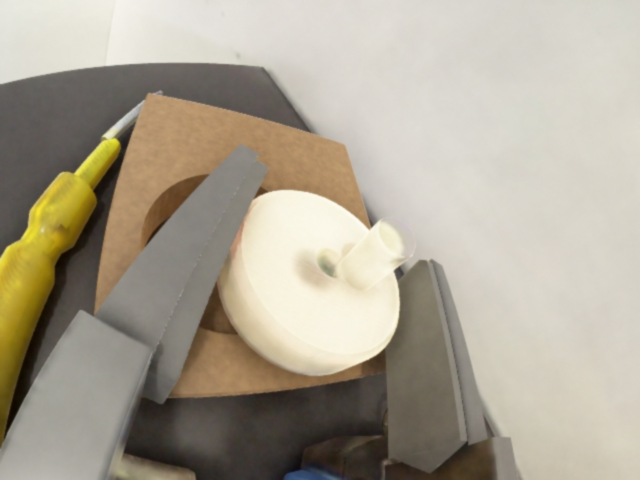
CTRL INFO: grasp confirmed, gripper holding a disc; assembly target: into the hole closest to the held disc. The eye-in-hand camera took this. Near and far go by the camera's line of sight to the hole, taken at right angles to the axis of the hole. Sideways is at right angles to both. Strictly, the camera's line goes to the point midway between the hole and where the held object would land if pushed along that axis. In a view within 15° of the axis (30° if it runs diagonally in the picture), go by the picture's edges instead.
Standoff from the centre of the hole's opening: 3 mm
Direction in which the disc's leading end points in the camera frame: [-0.53, 0.55, 0.64]
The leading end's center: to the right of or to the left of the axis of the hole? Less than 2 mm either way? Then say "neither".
Right
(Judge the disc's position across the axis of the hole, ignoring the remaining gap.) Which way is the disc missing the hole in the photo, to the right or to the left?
It's missing it to the right.
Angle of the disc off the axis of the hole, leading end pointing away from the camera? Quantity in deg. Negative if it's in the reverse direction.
-6
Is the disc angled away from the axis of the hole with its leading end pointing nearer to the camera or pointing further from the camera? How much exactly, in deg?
Nearer, 6°
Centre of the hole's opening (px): [231, 244]
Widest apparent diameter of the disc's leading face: 175 px
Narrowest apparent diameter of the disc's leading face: 135 px
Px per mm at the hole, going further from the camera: 3.6
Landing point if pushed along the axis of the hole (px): [295, 294]
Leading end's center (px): [301, 289]
